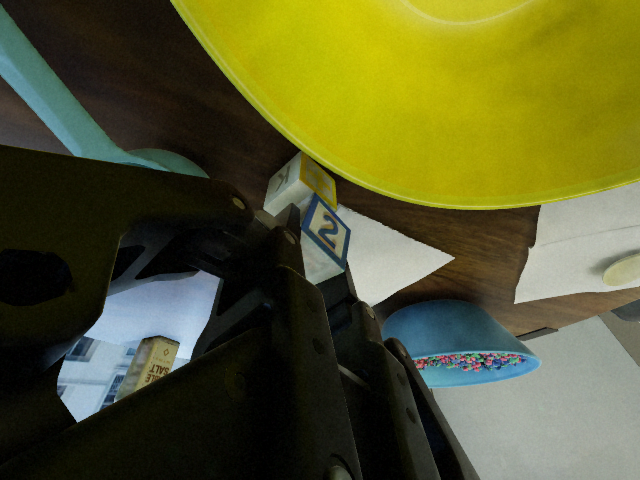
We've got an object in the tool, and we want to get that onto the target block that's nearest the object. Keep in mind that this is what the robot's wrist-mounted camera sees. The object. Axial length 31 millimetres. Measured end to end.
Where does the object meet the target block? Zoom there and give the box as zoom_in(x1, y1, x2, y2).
zoom_in(200, 100, 400, 300)
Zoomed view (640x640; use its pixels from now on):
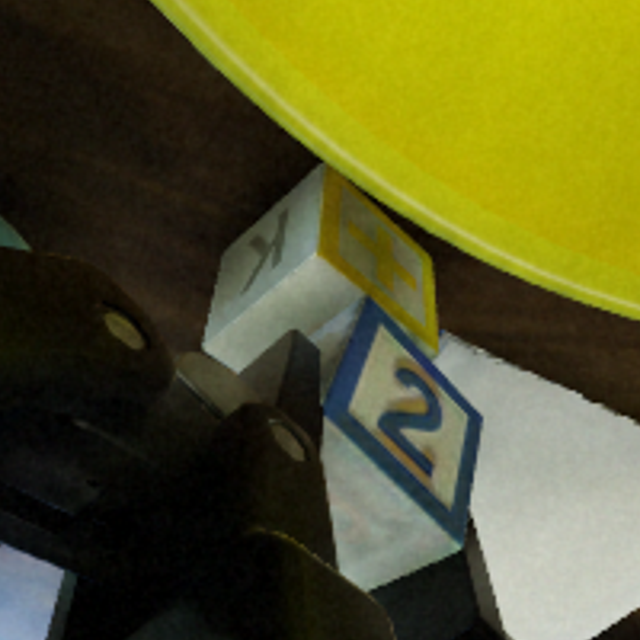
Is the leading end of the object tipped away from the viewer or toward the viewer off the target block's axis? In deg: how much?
Away, 8.4°
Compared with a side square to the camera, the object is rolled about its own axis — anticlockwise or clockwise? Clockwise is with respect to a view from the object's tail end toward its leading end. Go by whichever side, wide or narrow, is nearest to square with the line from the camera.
Clockwise
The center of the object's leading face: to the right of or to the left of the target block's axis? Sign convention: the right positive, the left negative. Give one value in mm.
+8.0
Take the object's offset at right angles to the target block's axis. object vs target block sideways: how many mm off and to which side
8.0 mm, right
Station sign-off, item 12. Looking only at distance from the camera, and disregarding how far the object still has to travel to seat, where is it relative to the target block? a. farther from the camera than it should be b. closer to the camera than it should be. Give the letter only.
a
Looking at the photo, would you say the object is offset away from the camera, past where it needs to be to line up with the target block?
Yes
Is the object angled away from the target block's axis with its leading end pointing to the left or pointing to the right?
Right
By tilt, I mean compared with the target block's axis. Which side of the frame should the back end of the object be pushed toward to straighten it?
Right
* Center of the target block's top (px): (320, 353)
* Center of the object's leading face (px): (365, 398)
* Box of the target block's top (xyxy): [198, 251, 442, 433]
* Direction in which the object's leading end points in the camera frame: [0.20, -0.64, 0.74]
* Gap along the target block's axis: 6.0 mm
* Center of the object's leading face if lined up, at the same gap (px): (318, 378)
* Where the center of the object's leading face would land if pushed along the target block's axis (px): (365, 374)
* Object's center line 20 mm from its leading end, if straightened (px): (363, 492)
